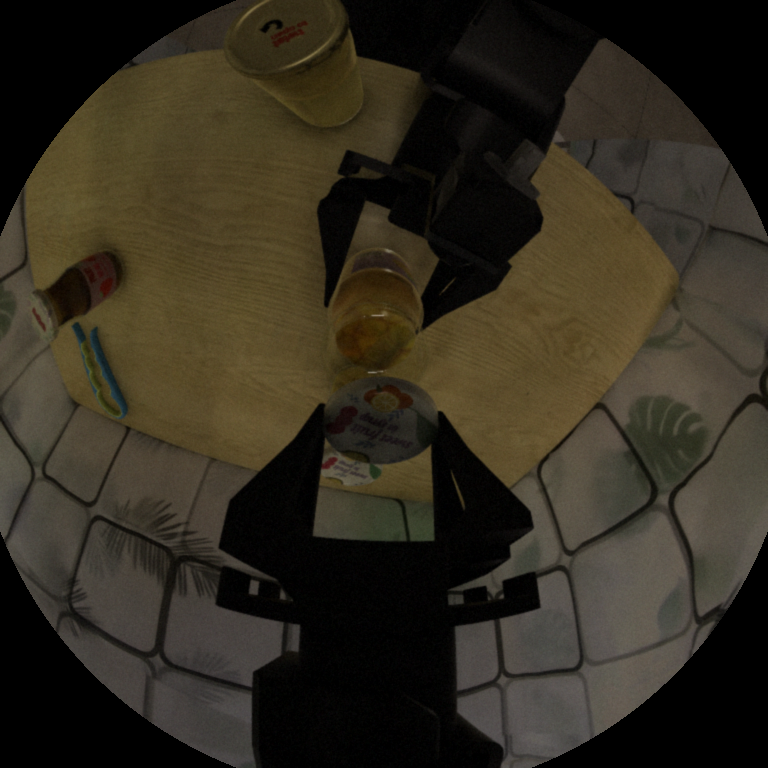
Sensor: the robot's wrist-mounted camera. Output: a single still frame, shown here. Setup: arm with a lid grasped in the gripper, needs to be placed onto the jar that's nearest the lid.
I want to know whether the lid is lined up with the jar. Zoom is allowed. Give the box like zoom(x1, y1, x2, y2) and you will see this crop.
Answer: zoom(210, 260, 490, 540)
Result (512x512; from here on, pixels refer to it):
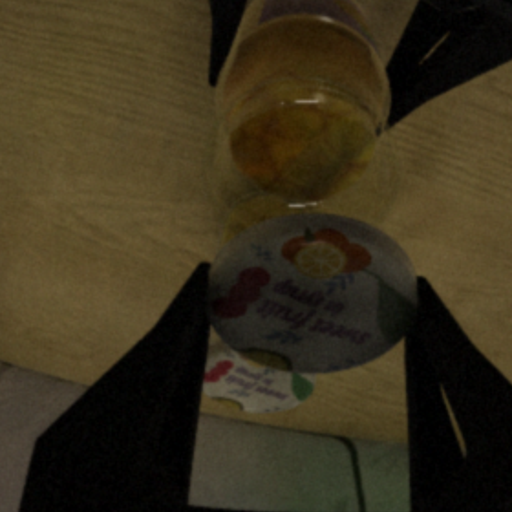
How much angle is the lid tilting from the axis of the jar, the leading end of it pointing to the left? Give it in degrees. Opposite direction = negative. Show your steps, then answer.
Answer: Leading end at [311, 293]
10 mm back along its center line: [311, 321]
If it were straight, that would be at [312, 320]
The difference has a component of 0.1 px to the left
At about 3.71 px/mm, that's 0.1 / 3.71 = 0.0 mm
Its back end leans asin(0.0 / 10) = 0° that way
=> 0
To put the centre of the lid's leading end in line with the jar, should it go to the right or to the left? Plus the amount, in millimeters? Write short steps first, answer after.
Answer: Leading end at [311, 293], jar at [300, 187]
Gap along the axis ≈ 13.9 mm
Pushed straight on, it lands at [311, 260]
Its miss has a component of 10.8 px to the right
Scale that way ≈ 3.5 px/mm
Offset = 10.8 / 3.5 = 3.1 mm
=> left, 3.1 mm
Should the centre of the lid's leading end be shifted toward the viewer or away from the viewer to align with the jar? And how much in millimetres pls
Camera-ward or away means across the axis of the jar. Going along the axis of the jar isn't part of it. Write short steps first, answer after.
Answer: Leading end at [311, 293], jar at [300, 187]
Gap along the axis ≈ 13.9 mm
Pushed straight on, it lands at [311, 260]
Its miss has a component of 72.9 px away from the viewer
Scale that way ≈ 2.71 px/mm
Offset = 72.9 / 2.71 = 26.9 mm
=> toward, 26.9 mm
